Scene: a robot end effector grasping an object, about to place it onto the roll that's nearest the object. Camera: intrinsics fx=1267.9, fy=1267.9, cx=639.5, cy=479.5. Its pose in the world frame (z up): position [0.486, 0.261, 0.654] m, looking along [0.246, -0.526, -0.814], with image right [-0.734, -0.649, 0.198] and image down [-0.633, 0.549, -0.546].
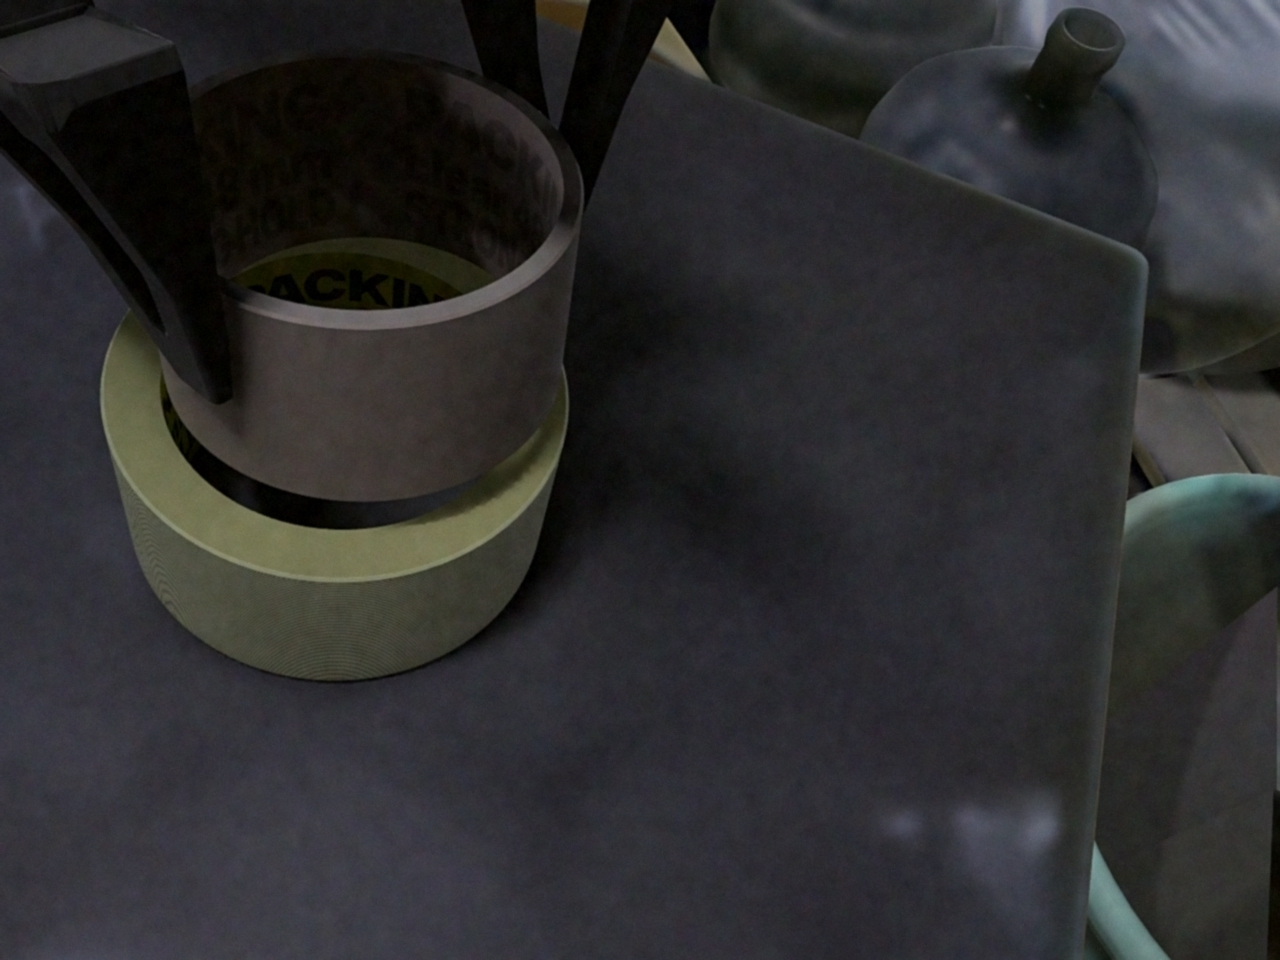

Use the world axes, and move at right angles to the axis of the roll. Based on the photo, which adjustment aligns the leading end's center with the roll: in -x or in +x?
+x
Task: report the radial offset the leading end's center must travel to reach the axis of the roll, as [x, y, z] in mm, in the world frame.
[0.9, 5.9, 0.0]
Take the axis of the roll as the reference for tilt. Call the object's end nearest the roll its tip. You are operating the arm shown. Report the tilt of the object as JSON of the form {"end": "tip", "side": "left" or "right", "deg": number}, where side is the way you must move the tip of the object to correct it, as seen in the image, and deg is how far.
{"end": "tip", "side": "left", "deg": 3}
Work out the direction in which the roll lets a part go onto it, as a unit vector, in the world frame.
[0.00, 0.00, -1.00]
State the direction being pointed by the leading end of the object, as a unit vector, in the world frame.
[-0.11, 0.04, -0.99]
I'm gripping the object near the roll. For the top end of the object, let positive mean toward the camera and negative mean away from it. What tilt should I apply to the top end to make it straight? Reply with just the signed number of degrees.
6
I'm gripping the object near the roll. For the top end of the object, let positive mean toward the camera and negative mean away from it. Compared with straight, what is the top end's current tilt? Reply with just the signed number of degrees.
-6
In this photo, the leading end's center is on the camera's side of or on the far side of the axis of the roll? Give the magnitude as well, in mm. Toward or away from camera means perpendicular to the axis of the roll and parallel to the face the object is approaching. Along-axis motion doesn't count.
Far side, 3.3 mm
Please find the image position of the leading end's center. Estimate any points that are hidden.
[368, 351]
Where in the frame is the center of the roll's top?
[344, 381]
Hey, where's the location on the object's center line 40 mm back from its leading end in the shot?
[363, 205]
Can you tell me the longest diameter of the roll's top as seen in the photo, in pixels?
470 px
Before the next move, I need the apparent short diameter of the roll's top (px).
365 px
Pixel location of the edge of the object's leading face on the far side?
[371, 226]
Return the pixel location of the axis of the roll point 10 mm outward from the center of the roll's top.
[344, 352]
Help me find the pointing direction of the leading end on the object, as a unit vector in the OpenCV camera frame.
[-0.14, 0.63, 0.76]
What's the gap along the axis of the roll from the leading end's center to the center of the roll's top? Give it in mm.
6.5 mm
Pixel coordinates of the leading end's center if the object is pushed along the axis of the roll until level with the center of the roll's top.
[367, 370]
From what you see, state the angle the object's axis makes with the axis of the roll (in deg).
7 degrees
